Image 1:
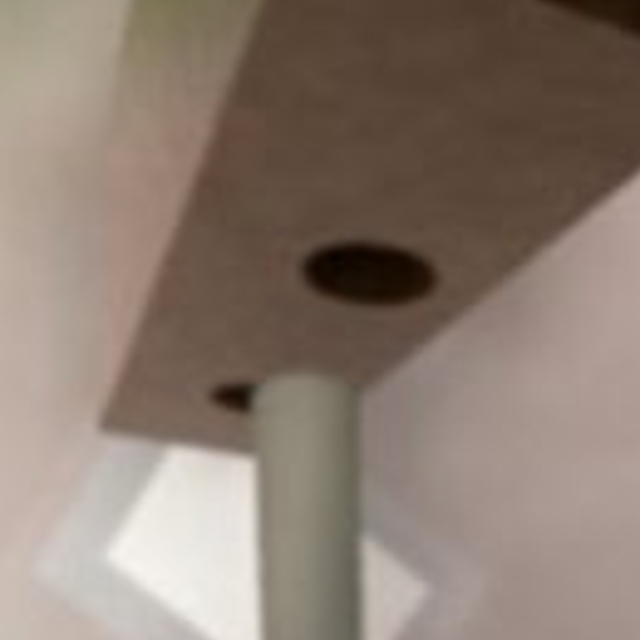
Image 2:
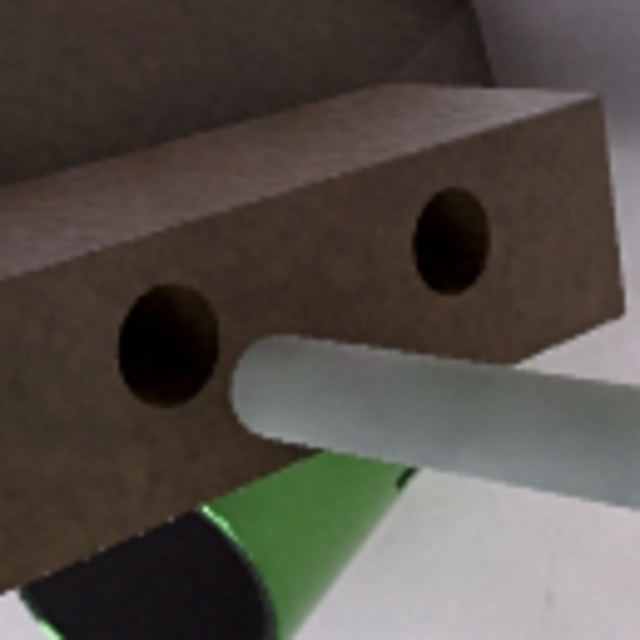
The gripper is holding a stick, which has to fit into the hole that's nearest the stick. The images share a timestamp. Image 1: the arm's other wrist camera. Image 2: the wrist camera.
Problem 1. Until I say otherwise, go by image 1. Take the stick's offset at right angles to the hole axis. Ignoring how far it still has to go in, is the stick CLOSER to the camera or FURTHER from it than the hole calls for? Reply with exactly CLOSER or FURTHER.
FURTHER

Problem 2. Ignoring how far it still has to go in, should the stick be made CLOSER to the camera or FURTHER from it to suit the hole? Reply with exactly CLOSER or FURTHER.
CLOSER

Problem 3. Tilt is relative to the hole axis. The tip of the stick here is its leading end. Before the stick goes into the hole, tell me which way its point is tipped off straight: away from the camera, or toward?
Away

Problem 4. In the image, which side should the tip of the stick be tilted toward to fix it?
Right

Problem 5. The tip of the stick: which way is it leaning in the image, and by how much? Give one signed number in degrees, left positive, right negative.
5.2°

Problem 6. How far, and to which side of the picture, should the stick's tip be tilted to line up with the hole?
5.2° to the right

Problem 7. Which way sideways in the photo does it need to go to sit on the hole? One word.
right

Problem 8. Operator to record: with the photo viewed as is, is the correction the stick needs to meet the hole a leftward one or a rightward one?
Rightward
